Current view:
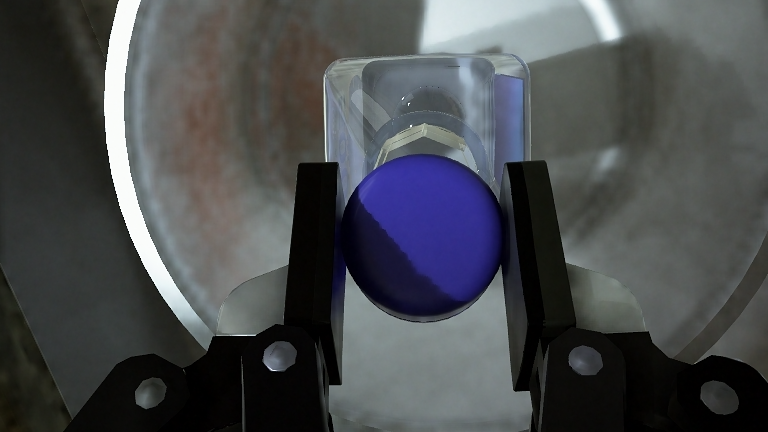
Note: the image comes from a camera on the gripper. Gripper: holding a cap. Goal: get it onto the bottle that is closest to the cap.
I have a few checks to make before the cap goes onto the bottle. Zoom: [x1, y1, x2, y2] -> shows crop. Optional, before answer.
[270, 92, 610, 432]
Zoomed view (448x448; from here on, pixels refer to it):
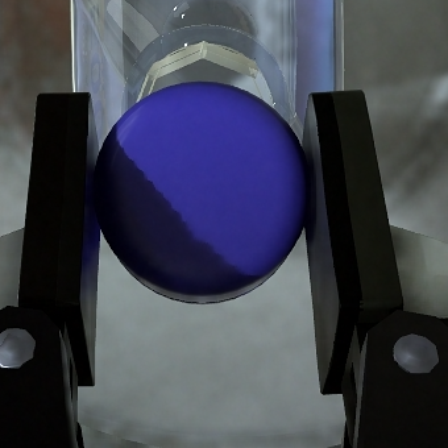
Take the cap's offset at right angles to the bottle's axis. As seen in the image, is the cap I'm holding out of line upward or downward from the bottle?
downward
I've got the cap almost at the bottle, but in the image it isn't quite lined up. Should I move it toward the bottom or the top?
top
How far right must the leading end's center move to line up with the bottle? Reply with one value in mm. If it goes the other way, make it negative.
+0.1
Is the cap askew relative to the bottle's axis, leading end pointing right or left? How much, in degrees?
0°
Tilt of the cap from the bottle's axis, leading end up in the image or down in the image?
Down
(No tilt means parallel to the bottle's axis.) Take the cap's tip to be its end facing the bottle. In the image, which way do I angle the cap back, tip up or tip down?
Tip up
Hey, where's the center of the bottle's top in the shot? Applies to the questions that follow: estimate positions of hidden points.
[203, 127]
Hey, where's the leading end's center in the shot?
[201, 205]
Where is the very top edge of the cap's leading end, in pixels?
[202, 109]
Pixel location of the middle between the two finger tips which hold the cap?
[199, 136]
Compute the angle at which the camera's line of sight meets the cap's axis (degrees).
8
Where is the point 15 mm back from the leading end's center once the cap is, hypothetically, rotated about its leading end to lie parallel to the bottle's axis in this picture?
[199, 231]
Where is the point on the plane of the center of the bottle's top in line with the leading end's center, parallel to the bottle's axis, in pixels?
[202, 189]
